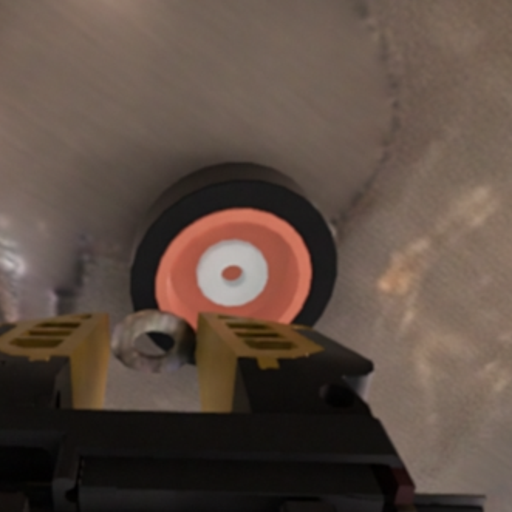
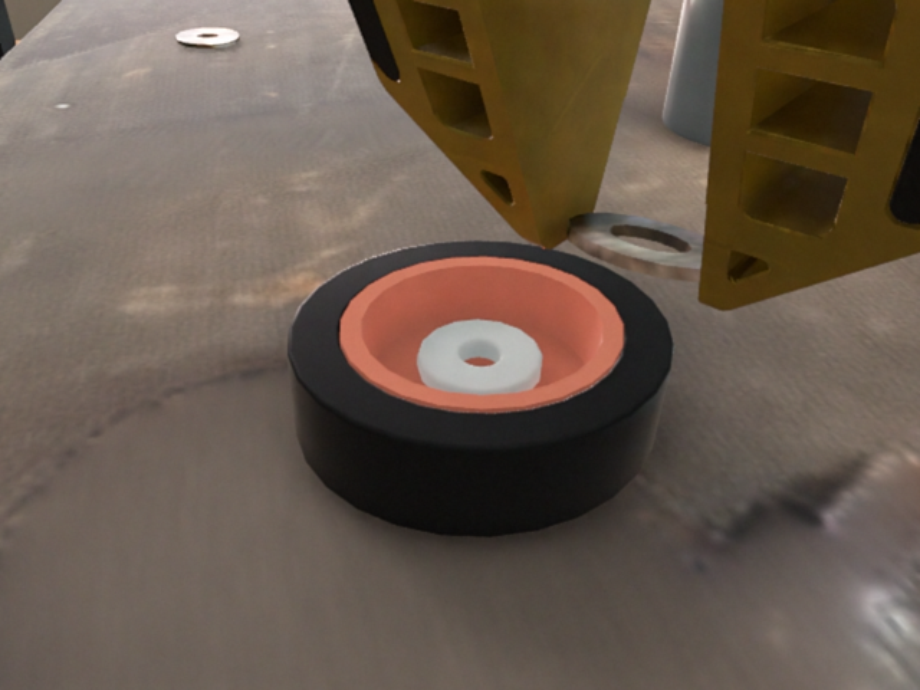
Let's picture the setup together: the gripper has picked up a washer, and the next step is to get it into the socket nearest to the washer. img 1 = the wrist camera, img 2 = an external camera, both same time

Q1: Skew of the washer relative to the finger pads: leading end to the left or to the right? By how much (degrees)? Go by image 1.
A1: Can't tell exactly from this view: somewhere between 29° left and 25° right. A closer look or another angle would help.
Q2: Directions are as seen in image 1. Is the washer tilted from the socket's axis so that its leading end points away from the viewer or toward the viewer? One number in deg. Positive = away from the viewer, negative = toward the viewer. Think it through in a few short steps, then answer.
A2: Leading end at (154, 340)
10 mm back along its center line: (153, 365)
If it were straight, that would be at (153, 360)
The difference has a component of 5.8 px away from the viewer
At about 2.8 px/mm, that's 5.8 / 2.8 = 2.1 mm
Its back end leans asin(2.1 / 10) = 12° that way, so its leading end points toward the viewer
Final answer: -12
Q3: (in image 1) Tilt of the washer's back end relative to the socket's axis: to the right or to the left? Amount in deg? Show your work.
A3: Leading end at (154, 340)
10 mm back along its center line: (153, 365)
If it were straight, that would be at (153, 360)
The difference has a component of 1.0 px to the left
At about 3.44 px/mm, that's 1.0 / 3.44 = 0.3 mm
Its back end leans asin(0.3 / 10) = 2° that way, so its leading end points to the right
Final answer: left, 2°
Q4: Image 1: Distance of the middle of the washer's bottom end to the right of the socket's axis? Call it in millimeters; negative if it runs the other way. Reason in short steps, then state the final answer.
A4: Leading end at (154, 340), socket at (233, 284)
Gap along the axis ≈ 21.2 mm
Pushed straight in, it lands at (154, 304)
Its miss has a component of 80.2 px to the left
Scale that way ≈ 3.01 px/mm
Offset = 80.2 / 3.01 = 26.6 mm
Final answer: -26.6
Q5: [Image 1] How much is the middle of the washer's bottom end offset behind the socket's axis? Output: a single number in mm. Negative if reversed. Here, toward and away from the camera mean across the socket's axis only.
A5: +4.5
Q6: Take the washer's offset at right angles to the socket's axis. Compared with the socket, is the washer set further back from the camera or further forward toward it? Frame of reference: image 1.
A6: Further back
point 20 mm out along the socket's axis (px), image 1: (241, 317)
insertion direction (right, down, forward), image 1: [0.03, -0.47, 0.88]
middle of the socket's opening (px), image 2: (482, 321)
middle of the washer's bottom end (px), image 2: (646, 250)
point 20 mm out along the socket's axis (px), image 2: (488, 223)
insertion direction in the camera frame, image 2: [-0.04, 0.82, 0.57]
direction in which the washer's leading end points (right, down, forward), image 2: [-0.17, 0.89, 0.42]
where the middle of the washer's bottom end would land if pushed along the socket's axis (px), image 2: (625, 357)
